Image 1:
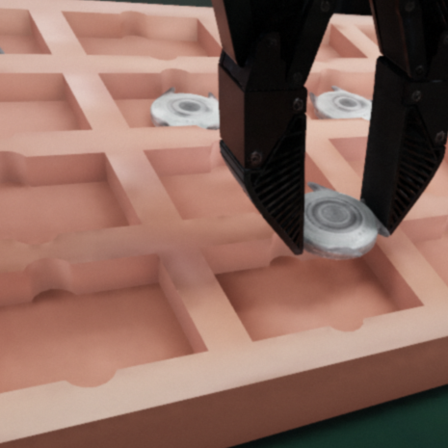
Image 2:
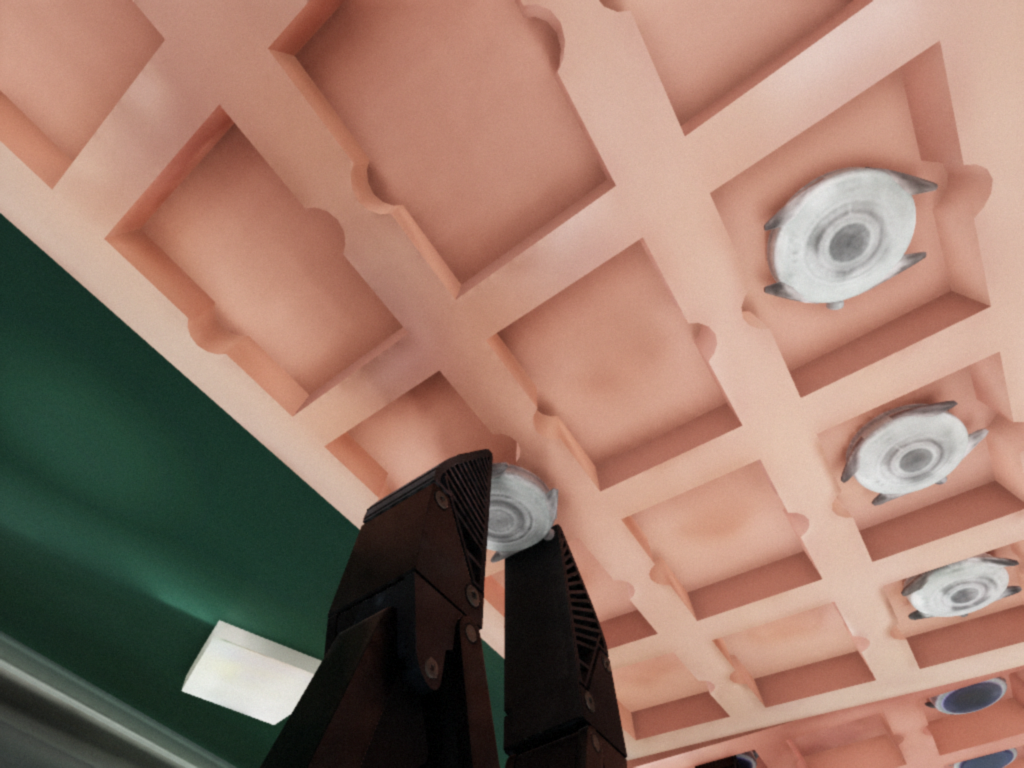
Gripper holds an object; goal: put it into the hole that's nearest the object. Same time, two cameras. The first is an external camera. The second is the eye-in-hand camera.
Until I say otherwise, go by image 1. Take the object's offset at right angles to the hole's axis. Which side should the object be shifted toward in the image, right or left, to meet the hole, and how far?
Left, 5 mm
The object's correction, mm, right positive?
-5 mm
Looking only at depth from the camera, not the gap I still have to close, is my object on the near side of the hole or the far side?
It's on the far side.
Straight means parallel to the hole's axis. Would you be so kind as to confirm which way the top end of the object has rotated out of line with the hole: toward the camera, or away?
Toward
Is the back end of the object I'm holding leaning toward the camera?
Yes.
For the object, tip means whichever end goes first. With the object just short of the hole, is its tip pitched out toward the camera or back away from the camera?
Back away from the camera
